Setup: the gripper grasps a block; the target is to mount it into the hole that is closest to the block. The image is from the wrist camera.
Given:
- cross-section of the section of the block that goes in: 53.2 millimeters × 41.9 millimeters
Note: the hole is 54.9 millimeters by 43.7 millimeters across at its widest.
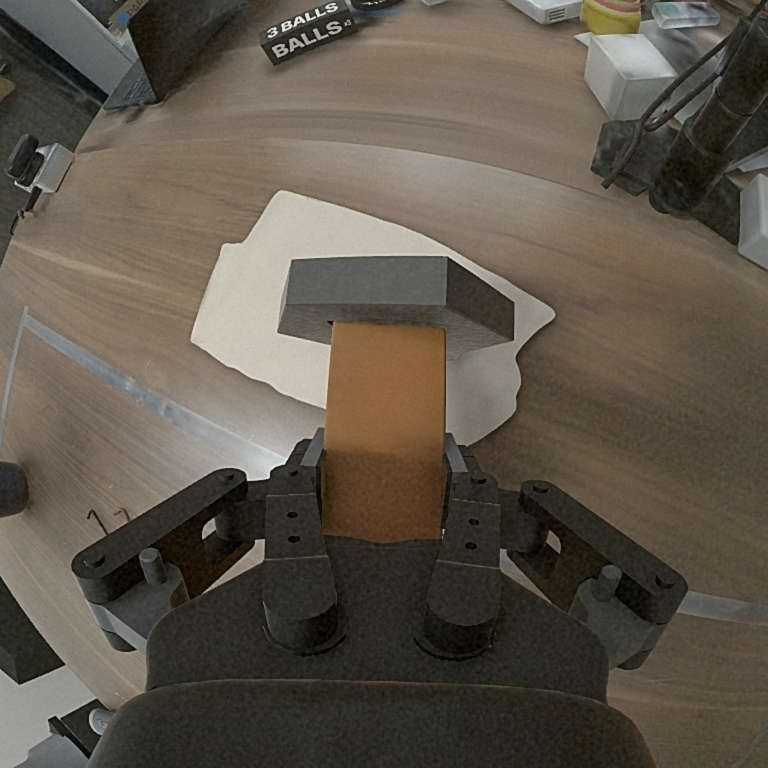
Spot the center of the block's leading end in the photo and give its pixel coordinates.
(388, 346)
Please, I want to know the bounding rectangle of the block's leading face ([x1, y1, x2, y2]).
[332, 318, 446, 366]
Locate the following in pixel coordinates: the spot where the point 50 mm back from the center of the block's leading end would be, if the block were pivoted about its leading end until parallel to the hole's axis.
(379, 463)
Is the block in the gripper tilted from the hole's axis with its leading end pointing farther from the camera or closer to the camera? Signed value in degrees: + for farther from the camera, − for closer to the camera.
9
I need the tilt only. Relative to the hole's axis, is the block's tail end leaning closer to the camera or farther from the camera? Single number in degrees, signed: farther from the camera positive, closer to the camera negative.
-9
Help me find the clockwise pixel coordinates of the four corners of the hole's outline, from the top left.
(325, 320), (429, 323), (438, 348), (359, 345)
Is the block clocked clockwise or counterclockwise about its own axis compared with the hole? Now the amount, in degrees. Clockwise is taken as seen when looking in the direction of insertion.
clockwise, 11 degrees
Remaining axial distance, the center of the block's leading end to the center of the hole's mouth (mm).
8 mm
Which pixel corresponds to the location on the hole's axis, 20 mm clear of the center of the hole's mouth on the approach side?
(385, 377)
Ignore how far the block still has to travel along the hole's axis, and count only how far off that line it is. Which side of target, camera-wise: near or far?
Near.
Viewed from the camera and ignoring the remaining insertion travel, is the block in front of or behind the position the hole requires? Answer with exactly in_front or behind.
in_front
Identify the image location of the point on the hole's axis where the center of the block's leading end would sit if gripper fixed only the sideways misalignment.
(387, 352)
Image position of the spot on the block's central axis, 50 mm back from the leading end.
(379, 464)
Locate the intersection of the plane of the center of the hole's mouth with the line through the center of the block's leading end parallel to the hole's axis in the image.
(389, 328)
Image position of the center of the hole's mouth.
(388, 335)
